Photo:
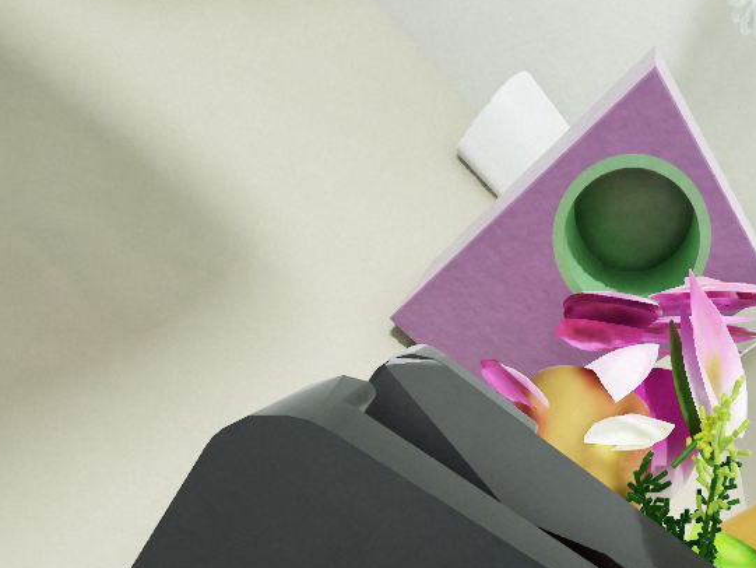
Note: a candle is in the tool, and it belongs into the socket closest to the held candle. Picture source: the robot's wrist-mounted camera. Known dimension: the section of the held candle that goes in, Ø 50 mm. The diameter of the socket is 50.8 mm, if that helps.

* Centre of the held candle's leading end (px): (591, 418)
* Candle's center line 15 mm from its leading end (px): (574, 454)
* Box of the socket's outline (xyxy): [563, 167, 700, 310]
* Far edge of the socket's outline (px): (622, 310)
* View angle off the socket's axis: 20°
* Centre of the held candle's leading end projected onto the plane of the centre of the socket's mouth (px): (605, 318)
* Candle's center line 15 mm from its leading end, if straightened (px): (586, 450)
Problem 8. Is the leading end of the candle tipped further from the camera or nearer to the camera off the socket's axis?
Nearer
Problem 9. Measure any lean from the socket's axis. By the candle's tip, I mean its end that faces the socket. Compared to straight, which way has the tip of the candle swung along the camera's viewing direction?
Toward the camera
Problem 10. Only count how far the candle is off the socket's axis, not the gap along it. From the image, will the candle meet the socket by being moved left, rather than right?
No
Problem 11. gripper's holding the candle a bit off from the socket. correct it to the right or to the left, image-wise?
to the right
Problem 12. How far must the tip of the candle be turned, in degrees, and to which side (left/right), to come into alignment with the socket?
14 degrees, left
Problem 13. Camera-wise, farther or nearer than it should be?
Farther
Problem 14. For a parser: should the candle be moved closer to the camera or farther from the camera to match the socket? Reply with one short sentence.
It should be moved closer to the camera.
